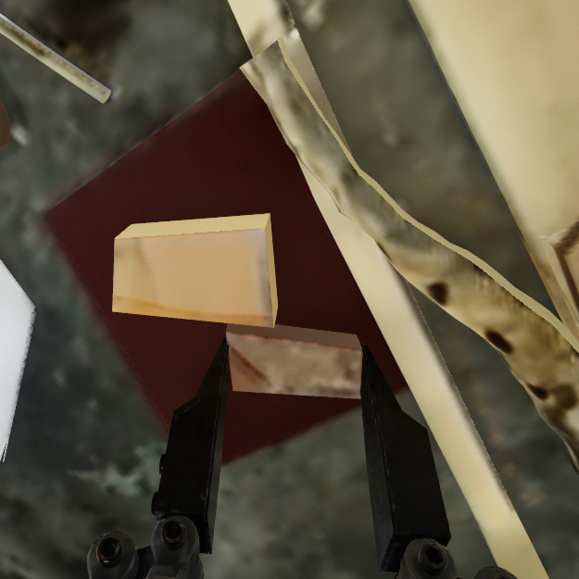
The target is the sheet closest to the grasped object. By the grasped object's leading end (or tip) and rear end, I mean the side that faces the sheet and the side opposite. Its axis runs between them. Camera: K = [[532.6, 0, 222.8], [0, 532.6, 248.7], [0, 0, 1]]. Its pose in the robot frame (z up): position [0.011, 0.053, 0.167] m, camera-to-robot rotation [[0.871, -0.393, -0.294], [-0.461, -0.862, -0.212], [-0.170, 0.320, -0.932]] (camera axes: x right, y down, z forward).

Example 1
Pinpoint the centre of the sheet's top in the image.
[219, 297]
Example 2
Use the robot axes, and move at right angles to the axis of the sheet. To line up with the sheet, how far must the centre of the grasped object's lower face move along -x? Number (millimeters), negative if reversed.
17
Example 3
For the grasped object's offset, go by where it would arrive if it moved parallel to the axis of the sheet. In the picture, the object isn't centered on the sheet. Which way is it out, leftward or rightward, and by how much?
Rightward, 28 mm
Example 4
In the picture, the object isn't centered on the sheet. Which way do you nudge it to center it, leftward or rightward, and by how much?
Leftward, 28 mm
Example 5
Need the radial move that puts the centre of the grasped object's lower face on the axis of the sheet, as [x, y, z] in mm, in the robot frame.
[-17.0, 23.3, 0.0]
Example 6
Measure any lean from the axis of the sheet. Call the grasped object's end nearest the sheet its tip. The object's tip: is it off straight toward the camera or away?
Away, by 10°.
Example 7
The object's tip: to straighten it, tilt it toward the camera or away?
Toward, by 10°.
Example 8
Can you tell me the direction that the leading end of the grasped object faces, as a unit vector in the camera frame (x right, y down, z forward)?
[0.11, -0.17, 0.98]
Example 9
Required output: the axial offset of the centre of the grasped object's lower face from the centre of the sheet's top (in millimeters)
9 mm
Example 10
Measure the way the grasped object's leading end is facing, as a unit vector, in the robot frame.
[-0.13, -0.11, -0.99]
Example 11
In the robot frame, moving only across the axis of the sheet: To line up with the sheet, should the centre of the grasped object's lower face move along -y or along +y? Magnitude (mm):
+y, 23 mm
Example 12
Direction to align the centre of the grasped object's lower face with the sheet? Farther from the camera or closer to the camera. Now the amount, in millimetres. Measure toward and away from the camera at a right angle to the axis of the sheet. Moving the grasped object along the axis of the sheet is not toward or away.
closer, 7 mm
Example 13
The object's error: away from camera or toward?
Away from the camera.
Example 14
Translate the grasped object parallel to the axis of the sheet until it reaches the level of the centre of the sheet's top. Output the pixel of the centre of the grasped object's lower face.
[294, 336]
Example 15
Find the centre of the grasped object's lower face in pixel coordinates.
[292, 349]
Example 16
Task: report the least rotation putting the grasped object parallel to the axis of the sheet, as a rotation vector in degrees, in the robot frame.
[6, -8, 0]
